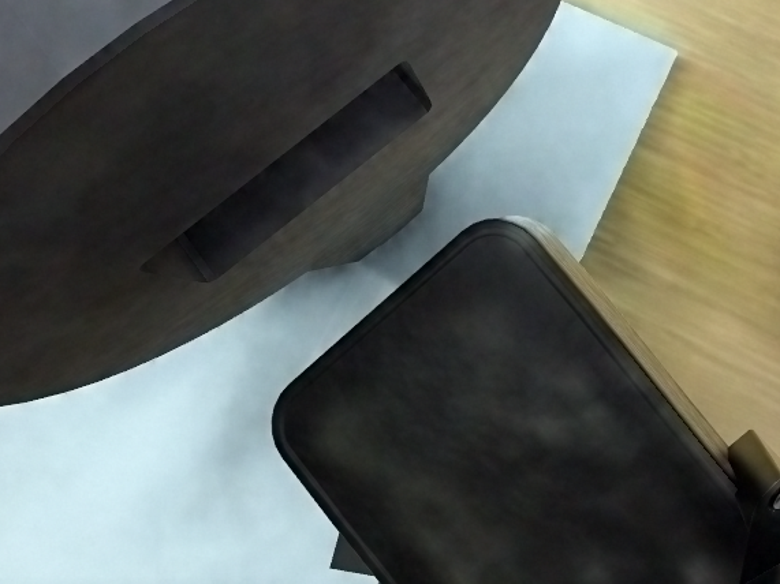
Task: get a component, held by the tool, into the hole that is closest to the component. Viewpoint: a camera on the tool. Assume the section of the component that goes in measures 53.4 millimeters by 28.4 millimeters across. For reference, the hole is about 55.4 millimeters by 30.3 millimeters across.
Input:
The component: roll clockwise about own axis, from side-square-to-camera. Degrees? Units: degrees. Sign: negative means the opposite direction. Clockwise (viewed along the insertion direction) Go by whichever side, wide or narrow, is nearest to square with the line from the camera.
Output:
-16

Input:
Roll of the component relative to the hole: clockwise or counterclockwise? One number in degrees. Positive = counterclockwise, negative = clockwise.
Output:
10

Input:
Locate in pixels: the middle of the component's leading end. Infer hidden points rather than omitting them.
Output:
[394, 296]

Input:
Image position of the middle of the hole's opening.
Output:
[301, 180]

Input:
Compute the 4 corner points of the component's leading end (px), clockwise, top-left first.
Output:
[259, 399], [479, 205], [506, 210], [329, 366]

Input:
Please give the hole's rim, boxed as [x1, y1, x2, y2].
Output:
[130, 54, 433, 283]

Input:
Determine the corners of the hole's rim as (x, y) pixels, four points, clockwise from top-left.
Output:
[130, 273], [410, 54], [433, 108], [211, 283]

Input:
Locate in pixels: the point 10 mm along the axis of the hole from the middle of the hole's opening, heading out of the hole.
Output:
[334, 223]

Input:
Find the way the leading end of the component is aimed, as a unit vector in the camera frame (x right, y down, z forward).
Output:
[-0.64, -0.75, 0.16]

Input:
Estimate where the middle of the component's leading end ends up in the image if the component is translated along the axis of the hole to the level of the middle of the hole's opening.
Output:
[301, 176]
